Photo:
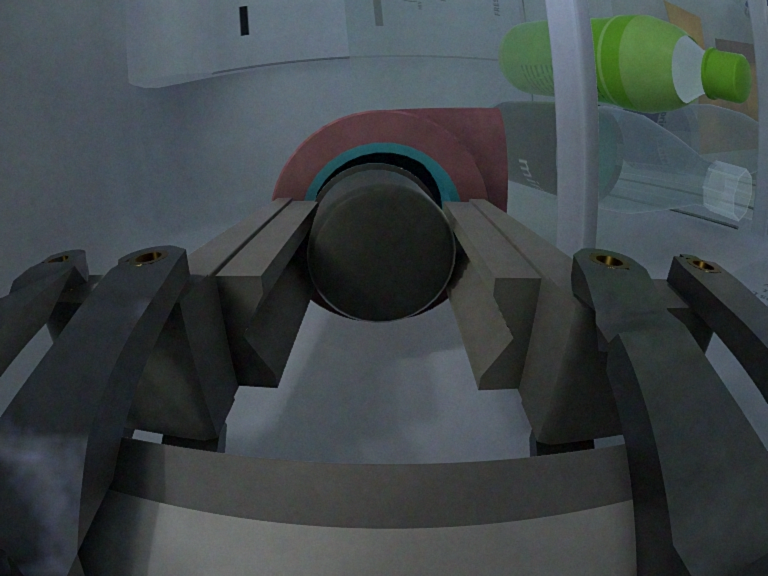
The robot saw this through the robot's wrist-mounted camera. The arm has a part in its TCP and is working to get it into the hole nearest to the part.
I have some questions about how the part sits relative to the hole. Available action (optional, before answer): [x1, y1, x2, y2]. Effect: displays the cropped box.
[220, 50, 530, 360]
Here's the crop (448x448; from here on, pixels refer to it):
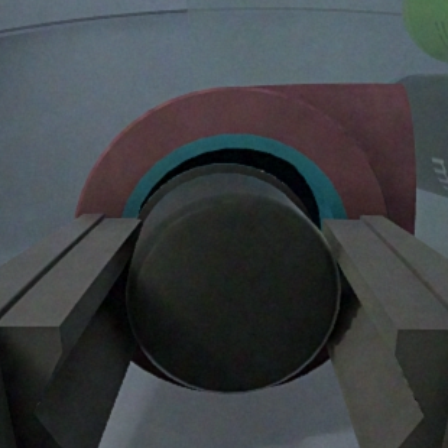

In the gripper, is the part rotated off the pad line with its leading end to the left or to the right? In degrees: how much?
Left, 5.6°
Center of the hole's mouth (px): (235, 252)
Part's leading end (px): (223, 257)
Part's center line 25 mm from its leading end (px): (235, 302)
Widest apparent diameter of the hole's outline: 208 px
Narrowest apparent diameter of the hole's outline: 197 px
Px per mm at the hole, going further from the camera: 4.7
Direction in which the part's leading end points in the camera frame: [-0.09, -0.42, 0.90]
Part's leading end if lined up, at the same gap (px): (235, 253)
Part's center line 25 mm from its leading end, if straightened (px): (233, 302)
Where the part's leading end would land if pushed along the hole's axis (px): (223, 256)
